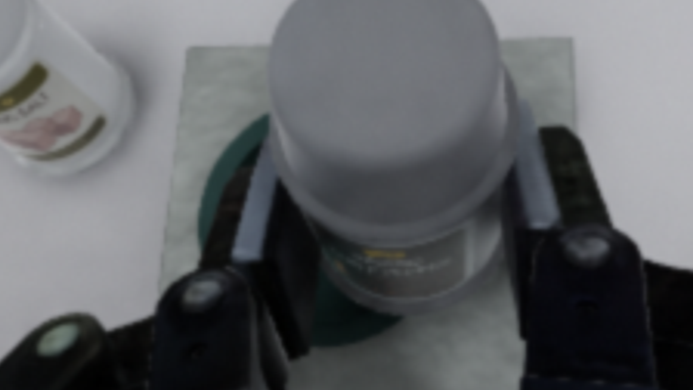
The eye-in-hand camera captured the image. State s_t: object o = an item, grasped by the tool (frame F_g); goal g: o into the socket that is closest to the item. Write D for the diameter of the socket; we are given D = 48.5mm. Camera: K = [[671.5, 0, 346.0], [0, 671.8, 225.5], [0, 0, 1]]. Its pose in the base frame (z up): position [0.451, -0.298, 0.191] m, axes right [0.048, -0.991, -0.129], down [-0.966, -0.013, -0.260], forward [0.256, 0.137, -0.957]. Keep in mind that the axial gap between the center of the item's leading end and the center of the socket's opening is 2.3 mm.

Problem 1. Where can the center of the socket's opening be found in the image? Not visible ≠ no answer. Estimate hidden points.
(322, 216)
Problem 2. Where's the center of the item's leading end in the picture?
(408, 214)
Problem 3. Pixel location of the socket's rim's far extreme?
(290, 124)
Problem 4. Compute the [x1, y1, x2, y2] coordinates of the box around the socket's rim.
[219, 117, 429, 323]
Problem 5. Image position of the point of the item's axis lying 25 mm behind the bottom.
(401, 175)
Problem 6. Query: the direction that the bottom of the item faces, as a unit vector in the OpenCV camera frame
[0.14, 0.28, 0.95]
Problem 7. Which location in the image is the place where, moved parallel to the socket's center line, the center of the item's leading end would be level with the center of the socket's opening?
(408, 217)
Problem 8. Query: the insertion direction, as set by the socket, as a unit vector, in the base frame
[0.00, 0.00, -1.00]
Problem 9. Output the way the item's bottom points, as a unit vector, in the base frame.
[-0.02, -0.01, -1.00]
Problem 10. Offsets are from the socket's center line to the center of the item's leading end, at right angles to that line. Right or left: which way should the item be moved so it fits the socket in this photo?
left
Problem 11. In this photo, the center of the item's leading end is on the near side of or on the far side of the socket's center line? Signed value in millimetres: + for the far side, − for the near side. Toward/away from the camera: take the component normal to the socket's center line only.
-7.5
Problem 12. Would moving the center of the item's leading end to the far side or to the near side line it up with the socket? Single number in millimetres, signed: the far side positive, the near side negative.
+7.5
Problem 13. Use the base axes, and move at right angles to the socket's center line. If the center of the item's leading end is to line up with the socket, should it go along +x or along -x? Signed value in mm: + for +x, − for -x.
+0.1
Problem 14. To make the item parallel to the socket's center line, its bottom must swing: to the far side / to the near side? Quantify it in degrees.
1 degree to the far side
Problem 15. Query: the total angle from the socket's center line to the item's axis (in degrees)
1
